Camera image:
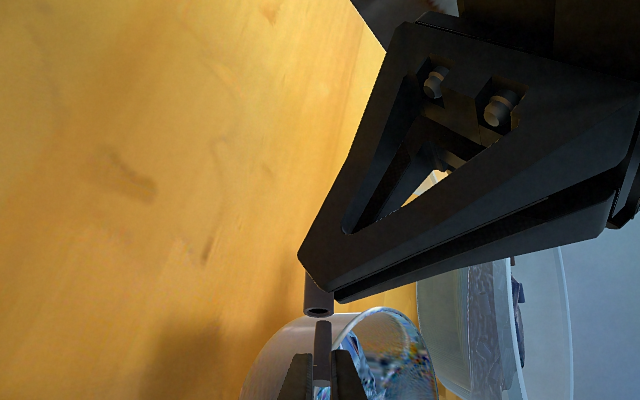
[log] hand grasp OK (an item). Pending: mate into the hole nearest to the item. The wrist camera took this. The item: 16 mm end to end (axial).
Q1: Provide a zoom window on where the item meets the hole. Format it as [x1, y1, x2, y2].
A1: [270, 280, 380, 390]
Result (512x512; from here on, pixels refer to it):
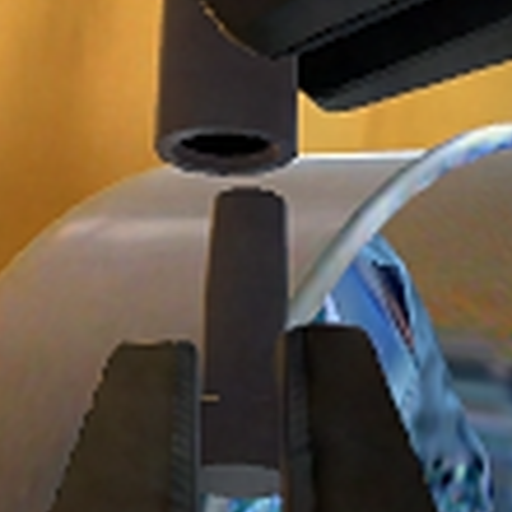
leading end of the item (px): (249, 202)
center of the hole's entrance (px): (226, 151)
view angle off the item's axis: 66.8 deg
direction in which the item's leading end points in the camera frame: [0.05, -0.74, 0.67]
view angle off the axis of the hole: 69.9 deg
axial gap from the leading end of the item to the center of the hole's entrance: 0.9 mm
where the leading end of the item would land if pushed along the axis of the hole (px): (250, 187)
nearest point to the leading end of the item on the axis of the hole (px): (225, 166)
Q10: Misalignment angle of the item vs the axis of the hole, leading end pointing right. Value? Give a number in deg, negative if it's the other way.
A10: 0.2
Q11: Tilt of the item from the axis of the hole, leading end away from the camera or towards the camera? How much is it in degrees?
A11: away, 4.7 deg
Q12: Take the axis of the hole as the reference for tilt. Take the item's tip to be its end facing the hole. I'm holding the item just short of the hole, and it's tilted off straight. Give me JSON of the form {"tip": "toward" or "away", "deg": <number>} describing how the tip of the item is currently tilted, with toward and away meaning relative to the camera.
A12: {"tip": "away", "deg": 4.7}
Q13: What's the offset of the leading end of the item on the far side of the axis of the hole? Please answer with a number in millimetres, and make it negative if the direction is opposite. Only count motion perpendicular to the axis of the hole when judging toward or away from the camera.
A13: 6.0
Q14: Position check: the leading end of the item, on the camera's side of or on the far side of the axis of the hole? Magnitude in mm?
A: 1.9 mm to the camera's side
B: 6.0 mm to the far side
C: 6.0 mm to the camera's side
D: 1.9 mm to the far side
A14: B
